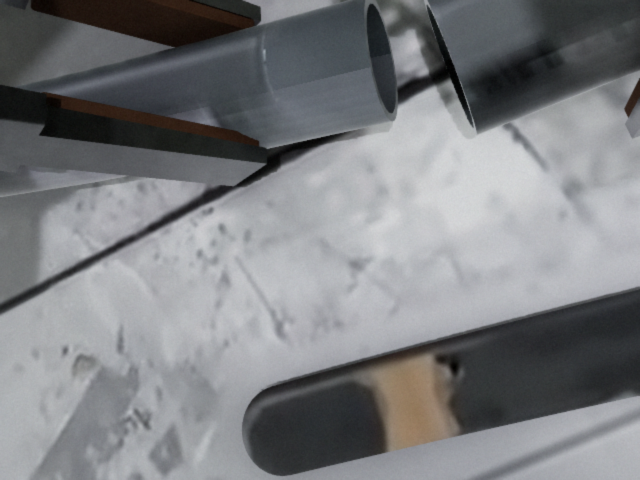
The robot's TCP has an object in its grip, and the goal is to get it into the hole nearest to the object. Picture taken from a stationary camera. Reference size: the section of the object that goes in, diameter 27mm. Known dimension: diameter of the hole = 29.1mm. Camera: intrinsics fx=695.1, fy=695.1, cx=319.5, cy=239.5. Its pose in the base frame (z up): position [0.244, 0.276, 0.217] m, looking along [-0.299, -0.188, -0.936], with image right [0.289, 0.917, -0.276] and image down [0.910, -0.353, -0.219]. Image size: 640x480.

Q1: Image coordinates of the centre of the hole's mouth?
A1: [452, 66]
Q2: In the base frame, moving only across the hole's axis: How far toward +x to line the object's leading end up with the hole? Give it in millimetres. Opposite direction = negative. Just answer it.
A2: 2.8
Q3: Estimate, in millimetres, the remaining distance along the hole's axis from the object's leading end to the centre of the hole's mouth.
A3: 13.5 mm
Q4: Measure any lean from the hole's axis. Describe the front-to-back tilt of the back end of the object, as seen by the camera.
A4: Leaning away from the camera
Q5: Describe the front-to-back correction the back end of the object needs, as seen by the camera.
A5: Leaning toward the camera
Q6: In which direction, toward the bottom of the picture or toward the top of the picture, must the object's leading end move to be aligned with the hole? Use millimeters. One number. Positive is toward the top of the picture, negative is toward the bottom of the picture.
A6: -7.4
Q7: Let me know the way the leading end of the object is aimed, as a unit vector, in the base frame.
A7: [0.24, 0.97, 0.06]
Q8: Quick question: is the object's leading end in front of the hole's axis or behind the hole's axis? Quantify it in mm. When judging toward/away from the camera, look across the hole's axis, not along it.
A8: Hard to tell from this view: somewhere between 14.0 mm in front and 2.0 mm behind. I'd look again from closer, or from another side.
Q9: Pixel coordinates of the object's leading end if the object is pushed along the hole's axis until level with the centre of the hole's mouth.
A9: [441, 32]
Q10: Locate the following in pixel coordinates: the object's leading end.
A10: [382, 59]
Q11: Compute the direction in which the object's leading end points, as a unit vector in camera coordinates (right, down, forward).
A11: [0.94, -0.13, -0.31]
